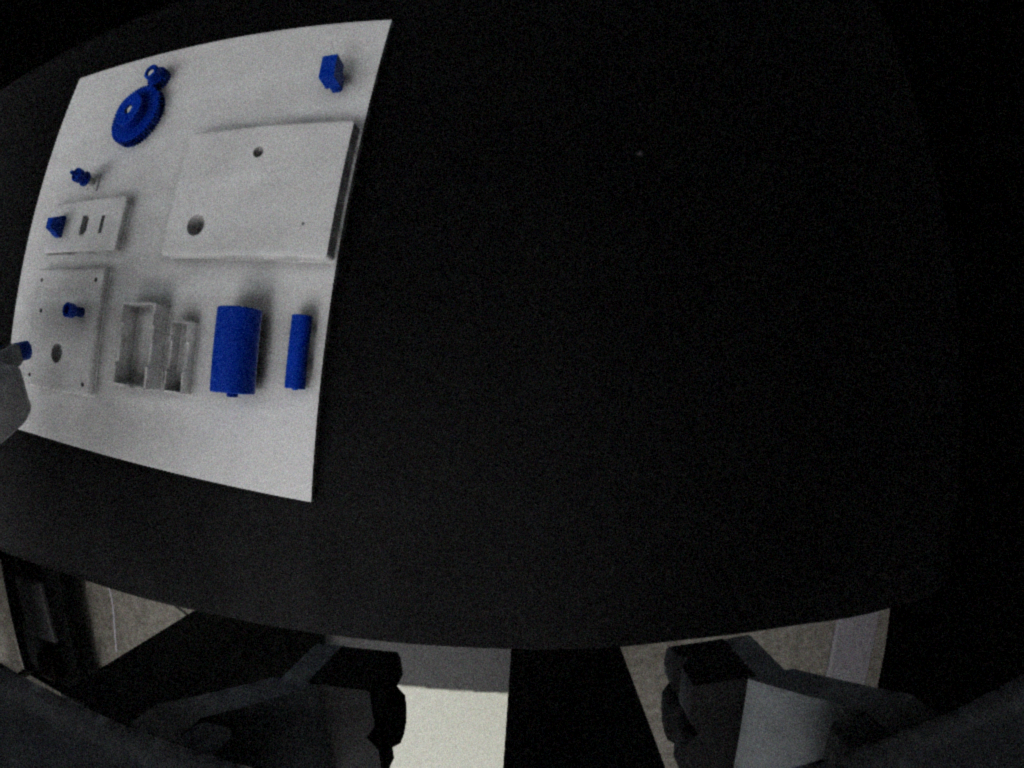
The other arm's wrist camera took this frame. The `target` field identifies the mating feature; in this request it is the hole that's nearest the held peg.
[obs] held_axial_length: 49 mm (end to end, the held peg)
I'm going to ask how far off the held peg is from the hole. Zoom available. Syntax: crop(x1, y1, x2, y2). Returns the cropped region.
crop(0, 310, 100, 410)
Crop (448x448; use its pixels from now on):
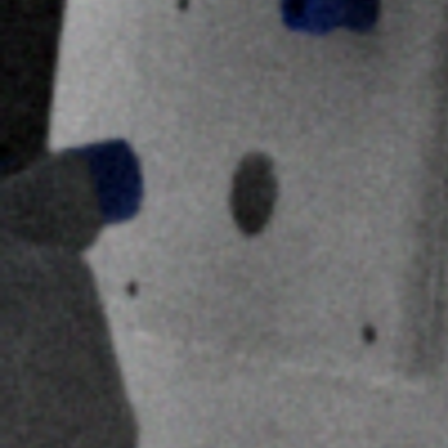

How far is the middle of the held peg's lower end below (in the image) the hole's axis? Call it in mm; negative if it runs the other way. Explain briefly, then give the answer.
Leading end at [123, 179], hole at [252, 192]
Gap along the axis ≈ 35.8 mm
Pushed straight in, it lands at [252, 193]
Its miss has a component of 0.8 px down in the image
Scale that way ≈ 4.99 px/mm
Offset = 0.8 / 4.99 = 0.2 mm
Answer: +0.2

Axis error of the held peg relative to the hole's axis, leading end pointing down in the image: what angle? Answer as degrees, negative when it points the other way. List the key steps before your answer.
Leading end at [123, 179]
10 mm back along its center line: [85, 187]
If it were straight, that would be at [85, 175]
The difference has a component of 12.8 px down in the image
At about 5.38 px/mm, that's 12.8 / 5.38 = 2.4 mm
Its back end leans asin(2.4 / 10) = 14° that way, so its leading end points up in the image
Answer: -14

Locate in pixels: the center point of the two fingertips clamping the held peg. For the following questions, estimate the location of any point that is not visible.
[44, 180]

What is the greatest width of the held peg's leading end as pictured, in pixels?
84 px

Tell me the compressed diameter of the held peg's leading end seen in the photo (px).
40 px

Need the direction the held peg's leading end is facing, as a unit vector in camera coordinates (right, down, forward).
[0.04, -0.21, 0.98]
